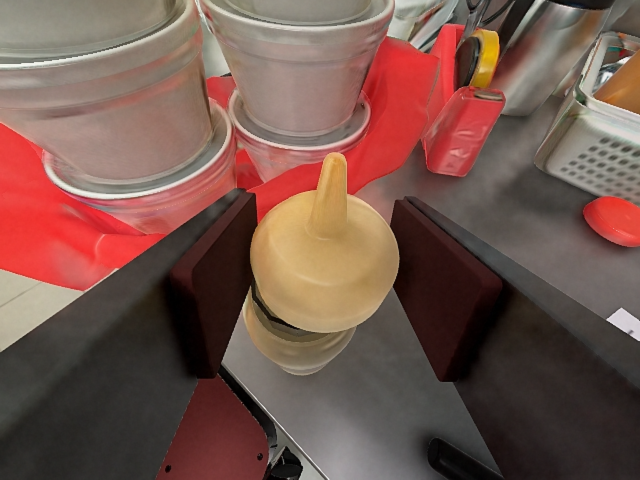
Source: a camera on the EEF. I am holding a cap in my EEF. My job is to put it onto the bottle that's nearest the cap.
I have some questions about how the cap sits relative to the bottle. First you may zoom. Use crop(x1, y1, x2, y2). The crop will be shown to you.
crop(120, 80, 410, 370)
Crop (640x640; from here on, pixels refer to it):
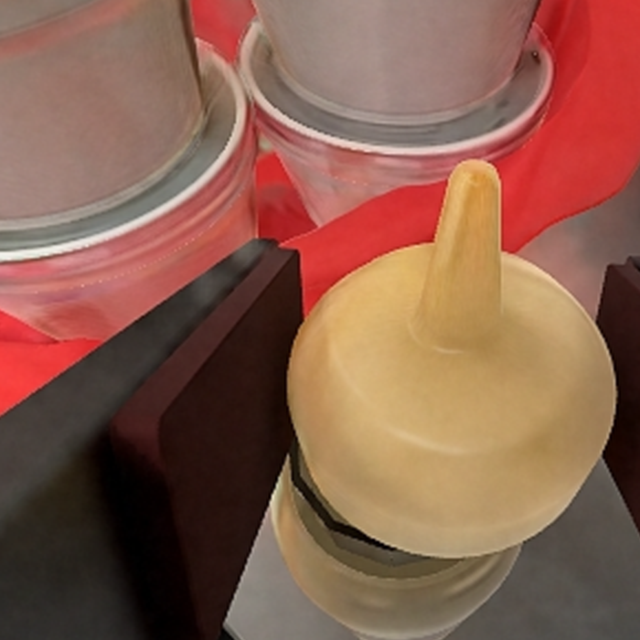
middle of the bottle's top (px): [402, 430]
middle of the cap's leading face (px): [447, 413]
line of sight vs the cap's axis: 31 degrees
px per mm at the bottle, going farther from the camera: 5.8
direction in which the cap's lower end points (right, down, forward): [-0.05, 0.60, 0.80]
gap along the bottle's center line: 7.5 mm
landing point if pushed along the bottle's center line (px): [444, 432]
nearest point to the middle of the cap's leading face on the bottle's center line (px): [401, 410]
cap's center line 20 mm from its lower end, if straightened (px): [458, 340]
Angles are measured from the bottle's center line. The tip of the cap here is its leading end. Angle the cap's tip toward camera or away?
away
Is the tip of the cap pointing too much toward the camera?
Yes
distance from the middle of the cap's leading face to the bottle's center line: 6.7 mm
